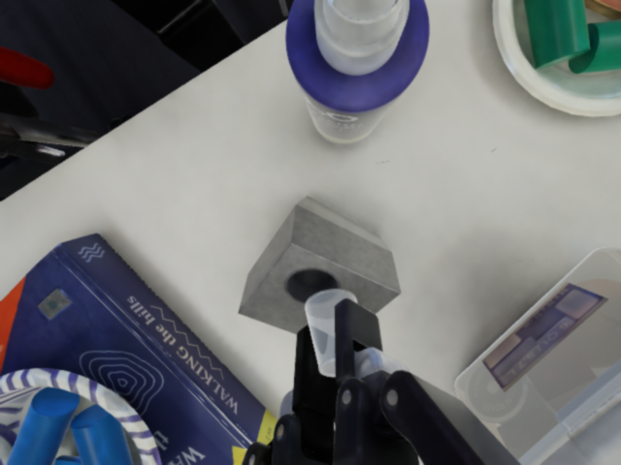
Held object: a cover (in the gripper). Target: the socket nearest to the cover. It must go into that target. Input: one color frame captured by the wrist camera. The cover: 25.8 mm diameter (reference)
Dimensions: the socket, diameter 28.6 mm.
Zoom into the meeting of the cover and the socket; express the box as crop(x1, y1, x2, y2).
crop(230, 200, 410, 380)
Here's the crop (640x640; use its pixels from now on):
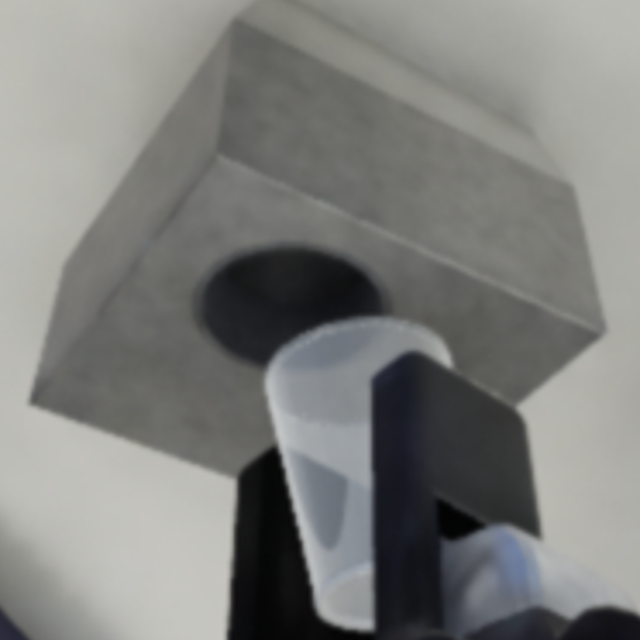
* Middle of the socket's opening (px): (292, 311)
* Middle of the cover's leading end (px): (357, 372)
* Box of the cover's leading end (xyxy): [264, 316, 450, 421]
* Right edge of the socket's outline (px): (383, 313)
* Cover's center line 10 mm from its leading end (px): (368, 437)
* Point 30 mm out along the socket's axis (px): (284, 480)
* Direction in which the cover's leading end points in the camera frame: [-0.09, -0.70, 0.71]
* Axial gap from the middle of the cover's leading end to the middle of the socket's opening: 18.6 mm
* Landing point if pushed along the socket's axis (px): (356, 272)

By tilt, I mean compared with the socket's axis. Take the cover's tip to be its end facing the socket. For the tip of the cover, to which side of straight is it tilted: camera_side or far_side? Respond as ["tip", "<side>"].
["tip", "camera_side"]

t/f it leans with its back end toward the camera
false

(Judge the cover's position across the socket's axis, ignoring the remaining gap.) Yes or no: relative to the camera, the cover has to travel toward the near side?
No

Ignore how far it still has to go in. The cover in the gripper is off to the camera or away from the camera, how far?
To the camera, 9.4 mm.

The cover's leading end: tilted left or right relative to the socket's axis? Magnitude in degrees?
Left, 7°
